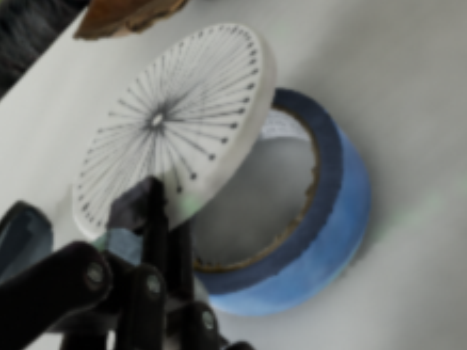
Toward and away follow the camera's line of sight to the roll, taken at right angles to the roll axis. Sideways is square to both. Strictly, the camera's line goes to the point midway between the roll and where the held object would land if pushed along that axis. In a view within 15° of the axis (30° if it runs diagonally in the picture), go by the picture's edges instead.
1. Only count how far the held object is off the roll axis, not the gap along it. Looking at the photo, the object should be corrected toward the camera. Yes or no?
Yes
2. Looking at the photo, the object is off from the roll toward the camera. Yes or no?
No
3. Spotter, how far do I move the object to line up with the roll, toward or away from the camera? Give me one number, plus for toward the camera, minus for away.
+17.2 mm
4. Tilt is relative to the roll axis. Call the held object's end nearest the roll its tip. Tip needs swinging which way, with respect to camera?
Away from the camera.
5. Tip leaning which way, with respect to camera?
Toward the camera.
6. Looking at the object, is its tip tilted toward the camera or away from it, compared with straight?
toward
